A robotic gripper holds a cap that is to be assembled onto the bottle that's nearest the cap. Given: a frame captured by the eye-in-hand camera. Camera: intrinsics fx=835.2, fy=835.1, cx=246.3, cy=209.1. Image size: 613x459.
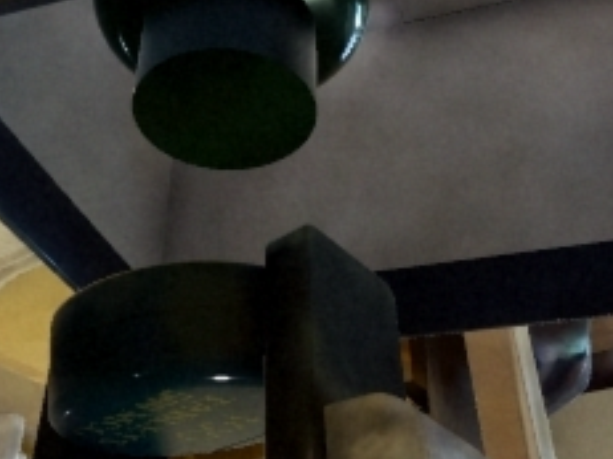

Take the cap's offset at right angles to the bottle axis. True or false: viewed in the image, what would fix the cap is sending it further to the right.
True

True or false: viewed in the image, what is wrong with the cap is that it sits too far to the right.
False

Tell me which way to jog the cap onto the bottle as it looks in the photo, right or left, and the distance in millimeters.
Right, 3.5 millimeters

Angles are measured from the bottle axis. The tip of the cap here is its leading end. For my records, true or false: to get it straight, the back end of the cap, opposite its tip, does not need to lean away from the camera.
True

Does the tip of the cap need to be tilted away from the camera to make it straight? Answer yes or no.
yes

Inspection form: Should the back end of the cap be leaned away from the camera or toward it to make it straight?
The back end should be leaned 4° toward the camera.

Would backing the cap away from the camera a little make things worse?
Yes

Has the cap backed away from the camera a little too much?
Yes

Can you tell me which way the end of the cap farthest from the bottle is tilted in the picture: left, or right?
Right

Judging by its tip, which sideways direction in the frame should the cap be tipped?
Right

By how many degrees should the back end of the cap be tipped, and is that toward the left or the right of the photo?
9°, toward the left.
